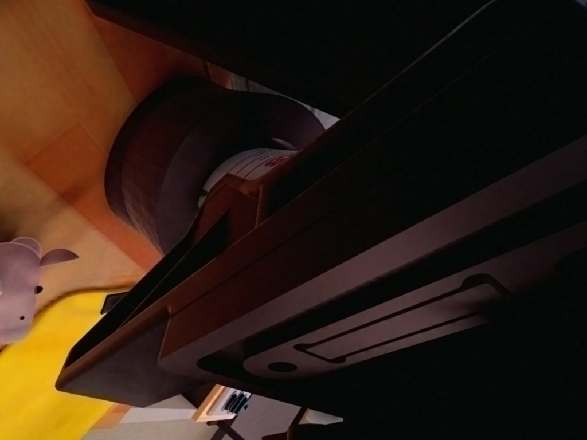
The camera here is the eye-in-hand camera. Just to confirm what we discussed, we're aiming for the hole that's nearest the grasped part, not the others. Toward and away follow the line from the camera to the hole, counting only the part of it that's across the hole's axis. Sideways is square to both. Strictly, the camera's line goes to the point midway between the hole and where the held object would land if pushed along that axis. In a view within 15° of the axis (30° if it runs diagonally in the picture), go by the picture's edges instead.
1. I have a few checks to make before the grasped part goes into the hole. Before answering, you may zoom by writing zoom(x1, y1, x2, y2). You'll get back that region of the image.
zoom(100, 80, 330, 310)
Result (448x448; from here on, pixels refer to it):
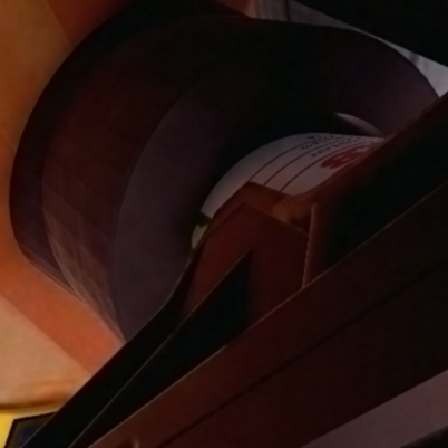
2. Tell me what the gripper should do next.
Tilt the grasped part's back end 14.3 deg further from the camera, pivoting on its leading end. Move the grasped part 5 mm toward the top of the picture and 5 mm further from the camera. Then push it straight in.
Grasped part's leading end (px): [317, 263]
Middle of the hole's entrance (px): [317, 242]
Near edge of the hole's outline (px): [216, 185]
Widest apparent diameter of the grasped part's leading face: 257 px
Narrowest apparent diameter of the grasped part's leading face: 234 px
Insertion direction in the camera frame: [-0.61, -0.32, 0.72]
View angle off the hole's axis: 38.3 deg
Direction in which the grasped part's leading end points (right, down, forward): [-0.45, -0.21, 0.87]
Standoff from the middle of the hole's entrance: 10 mm
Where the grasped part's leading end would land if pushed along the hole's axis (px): [296, 251]
